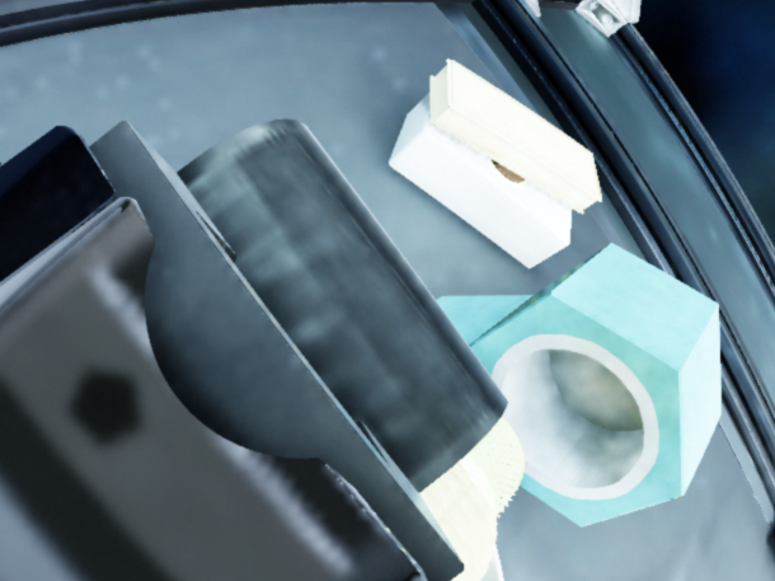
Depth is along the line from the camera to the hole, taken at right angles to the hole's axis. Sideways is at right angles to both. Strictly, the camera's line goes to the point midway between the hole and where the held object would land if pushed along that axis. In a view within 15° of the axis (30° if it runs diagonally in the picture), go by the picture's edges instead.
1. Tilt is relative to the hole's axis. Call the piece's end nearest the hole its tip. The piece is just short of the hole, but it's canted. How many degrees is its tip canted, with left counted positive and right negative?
+4°

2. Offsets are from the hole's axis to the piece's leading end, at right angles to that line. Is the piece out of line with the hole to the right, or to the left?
left

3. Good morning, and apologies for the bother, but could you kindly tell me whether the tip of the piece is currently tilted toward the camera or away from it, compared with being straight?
Away

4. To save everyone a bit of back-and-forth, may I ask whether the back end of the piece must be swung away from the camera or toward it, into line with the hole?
Away

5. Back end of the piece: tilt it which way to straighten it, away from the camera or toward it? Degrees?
Away from the camera, 3°
